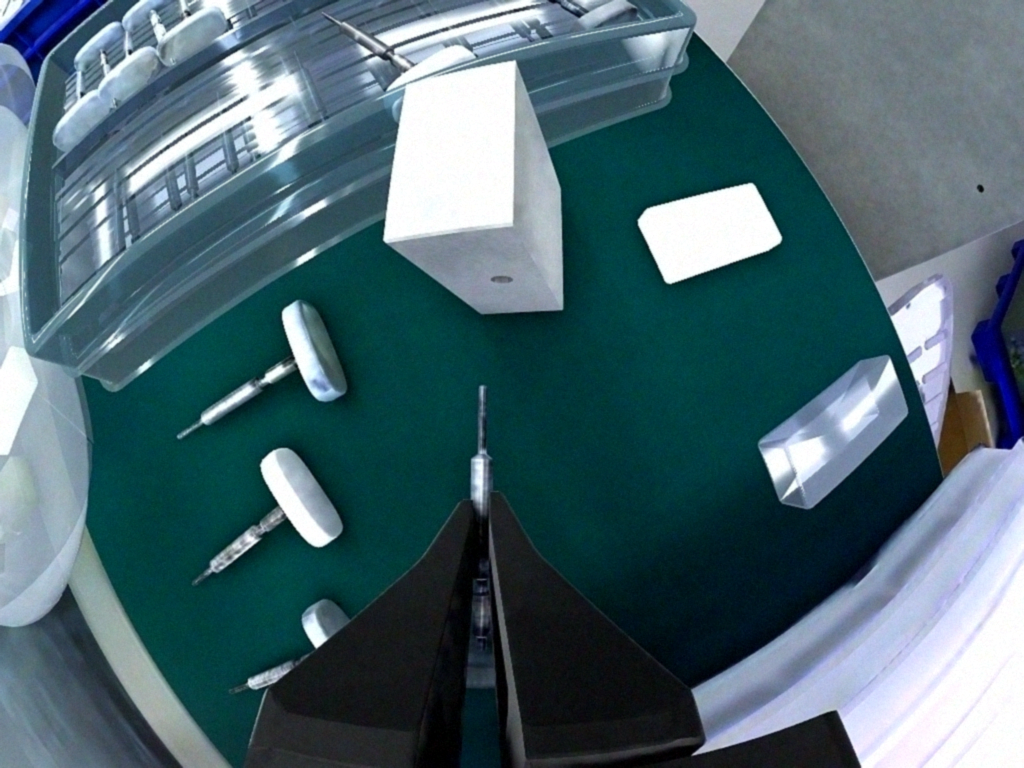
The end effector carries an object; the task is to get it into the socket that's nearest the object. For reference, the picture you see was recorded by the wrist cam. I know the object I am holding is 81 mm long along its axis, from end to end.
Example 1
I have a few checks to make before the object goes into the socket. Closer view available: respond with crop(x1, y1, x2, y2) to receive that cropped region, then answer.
crop(330, 250, 630, 550)
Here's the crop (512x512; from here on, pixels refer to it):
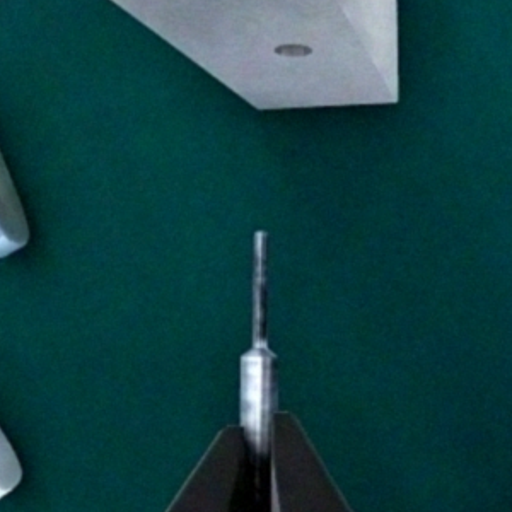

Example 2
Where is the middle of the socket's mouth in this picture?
(293, 50)

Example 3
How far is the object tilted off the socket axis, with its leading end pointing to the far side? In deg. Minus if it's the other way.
1

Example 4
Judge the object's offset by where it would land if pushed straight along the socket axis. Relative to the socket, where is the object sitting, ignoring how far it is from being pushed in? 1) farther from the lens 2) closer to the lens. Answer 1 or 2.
2

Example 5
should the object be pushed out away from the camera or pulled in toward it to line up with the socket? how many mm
pushed out away from the camera, 2 mm

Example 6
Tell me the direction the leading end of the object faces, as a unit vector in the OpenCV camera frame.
[0.01, -0.99, 0.12]

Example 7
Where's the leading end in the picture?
(261, 231)

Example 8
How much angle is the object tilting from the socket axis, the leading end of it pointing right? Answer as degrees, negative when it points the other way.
0

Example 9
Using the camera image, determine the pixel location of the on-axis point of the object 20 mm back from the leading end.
(259, 362)

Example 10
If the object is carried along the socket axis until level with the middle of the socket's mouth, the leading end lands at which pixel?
(265, 45)
